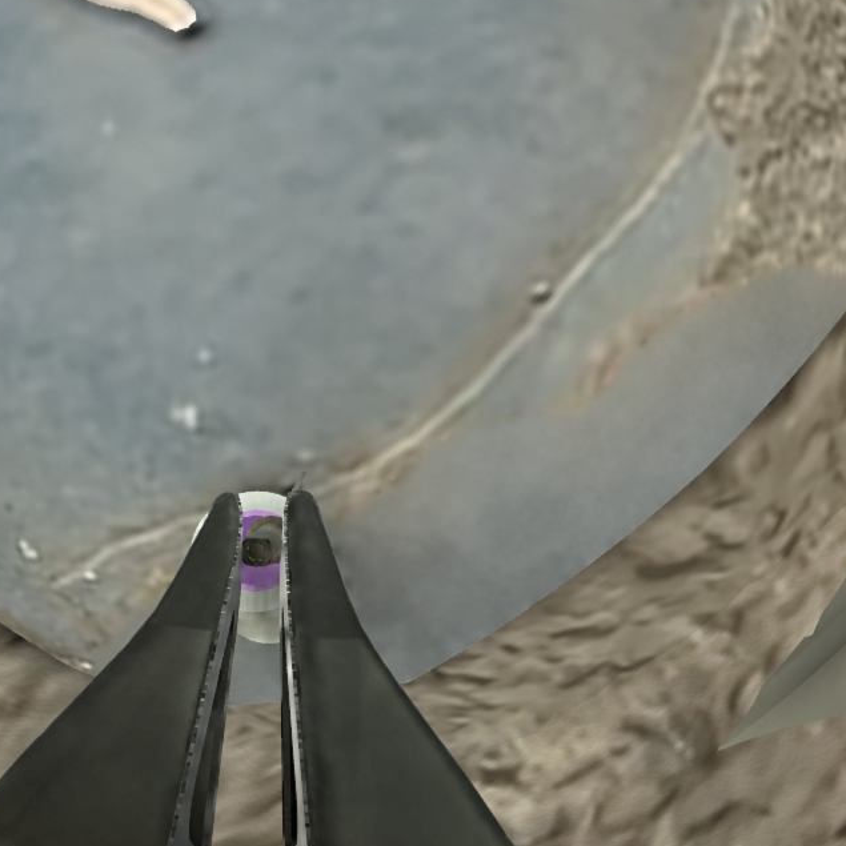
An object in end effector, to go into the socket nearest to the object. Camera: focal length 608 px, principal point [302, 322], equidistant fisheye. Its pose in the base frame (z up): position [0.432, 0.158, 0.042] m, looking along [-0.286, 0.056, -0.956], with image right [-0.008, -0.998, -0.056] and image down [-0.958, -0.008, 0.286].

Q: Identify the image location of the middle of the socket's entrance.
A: [255, 549]
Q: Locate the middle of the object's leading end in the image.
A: [271, 538]
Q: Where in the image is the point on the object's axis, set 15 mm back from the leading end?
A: [261, 547]
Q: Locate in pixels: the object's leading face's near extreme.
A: [280, 561]
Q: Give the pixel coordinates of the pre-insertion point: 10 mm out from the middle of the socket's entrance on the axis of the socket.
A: [249, 533]
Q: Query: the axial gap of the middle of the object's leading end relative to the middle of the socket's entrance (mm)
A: 2.4
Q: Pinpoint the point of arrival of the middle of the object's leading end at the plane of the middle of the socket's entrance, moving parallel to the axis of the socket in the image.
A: [272, 542]
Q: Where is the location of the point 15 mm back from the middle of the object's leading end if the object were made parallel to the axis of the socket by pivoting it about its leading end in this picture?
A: [265, 511]
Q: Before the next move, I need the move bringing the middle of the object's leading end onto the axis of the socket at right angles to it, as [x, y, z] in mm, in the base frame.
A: [-1.0, 3.6, 1.5]
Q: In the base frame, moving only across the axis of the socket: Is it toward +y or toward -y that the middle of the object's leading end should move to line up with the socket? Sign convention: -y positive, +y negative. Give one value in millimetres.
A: -3.6
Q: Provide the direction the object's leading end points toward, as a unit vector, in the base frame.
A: [-0.51, -0.02, -0.86]
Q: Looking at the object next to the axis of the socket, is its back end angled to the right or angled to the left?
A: Left
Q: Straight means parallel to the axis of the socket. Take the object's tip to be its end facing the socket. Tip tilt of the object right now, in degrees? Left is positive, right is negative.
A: -9°
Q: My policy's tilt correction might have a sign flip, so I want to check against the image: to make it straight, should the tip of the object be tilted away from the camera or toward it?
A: The tip should be tilted toward the camera.
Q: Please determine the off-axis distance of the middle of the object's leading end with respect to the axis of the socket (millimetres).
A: 4.0
